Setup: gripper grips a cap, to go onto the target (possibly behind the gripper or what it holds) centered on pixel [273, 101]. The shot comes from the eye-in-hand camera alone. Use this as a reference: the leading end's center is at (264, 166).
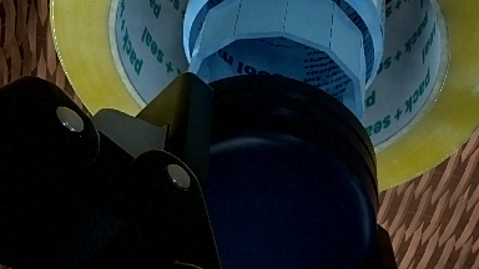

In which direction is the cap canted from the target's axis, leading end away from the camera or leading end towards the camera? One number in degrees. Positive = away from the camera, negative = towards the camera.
9

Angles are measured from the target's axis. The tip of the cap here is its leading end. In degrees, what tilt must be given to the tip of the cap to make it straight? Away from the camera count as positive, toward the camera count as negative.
-9°

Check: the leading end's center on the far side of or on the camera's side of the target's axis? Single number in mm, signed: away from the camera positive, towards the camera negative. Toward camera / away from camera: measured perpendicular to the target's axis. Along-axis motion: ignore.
0
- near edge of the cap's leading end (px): (279, 73)
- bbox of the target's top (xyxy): [184, 31, 362, 163]
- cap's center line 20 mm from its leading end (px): (254, 233)
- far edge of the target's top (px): (263, 163)
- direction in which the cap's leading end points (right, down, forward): [0.08, -0.54, 0.84]
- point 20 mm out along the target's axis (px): (263, 168)
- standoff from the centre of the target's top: 19 mm
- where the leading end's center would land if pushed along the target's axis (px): (274, 102)
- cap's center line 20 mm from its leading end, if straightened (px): (252, 245)
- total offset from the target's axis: 0 mm
